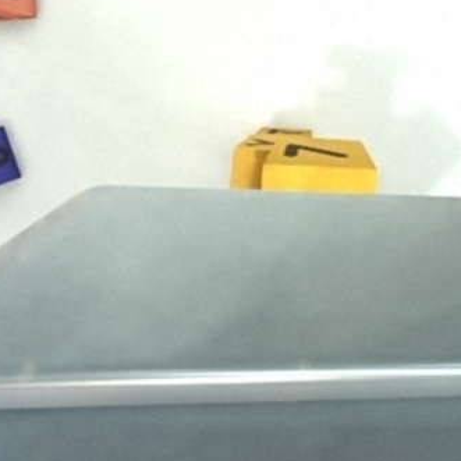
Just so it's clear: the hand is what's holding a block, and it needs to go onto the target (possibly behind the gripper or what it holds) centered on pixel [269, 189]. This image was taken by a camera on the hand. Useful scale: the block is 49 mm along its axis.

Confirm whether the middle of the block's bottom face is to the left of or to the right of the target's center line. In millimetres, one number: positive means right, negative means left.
+28
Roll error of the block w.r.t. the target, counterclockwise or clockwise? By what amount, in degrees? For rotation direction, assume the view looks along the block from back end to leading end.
Counterclockwise, 1°
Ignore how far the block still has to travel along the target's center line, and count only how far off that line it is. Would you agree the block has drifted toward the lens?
Yes
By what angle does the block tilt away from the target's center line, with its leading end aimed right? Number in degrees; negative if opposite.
+1
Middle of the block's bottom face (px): [317, 179]
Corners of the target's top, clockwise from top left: [233, 147], [311, 152], [303, 230], [224, 227]
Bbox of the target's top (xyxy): [224, 147, 311, 230]
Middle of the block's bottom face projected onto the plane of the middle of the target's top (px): [316, 170]
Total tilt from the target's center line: 3°
